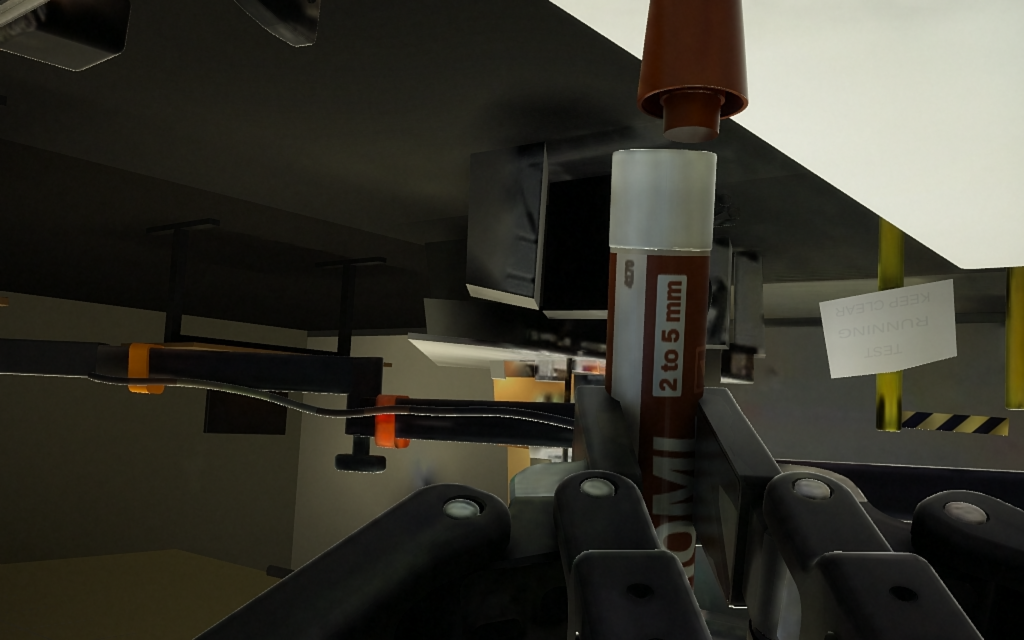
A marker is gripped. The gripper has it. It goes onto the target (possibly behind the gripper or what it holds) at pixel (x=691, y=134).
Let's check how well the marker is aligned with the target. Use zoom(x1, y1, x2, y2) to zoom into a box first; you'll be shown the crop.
zoom(560, 80, 800, 320)
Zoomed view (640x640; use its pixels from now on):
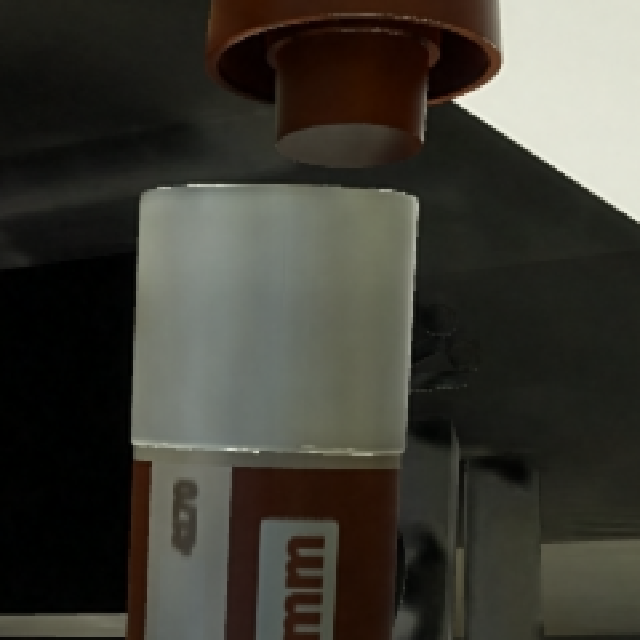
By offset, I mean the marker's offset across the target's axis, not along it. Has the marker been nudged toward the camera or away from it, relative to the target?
Away from it
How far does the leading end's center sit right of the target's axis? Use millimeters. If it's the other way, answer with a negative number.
-4
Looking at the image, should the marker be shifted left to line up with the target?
No
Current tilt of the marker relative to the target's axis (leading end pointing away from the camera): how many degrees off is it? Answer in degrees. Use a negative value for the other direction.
-12
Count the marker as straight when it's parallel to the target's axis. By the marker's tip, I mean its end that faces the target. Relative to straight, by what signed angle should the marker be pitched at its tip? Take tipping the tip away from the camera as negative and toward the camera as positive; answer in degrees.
-12°
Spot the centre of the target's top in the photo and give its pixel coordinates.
(349, 146)
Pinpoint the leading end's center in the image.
(278, 194)
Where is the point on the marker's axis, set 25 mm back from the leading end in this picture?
(260, 577)
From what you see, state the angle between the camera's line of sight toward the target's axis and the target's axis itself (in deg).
73°
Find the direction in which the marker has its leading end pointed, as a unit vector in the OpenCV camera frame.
[0.03, -0.99, -0.11]
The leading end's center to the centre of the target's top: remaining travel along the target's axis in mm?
2 mm
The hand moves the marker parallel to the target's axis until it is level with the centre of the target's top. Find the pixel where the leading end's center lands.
(279, 163)
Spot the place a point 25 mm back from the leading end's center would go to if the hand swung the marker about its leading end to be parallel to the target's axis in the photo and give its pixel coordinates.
(265, 575)
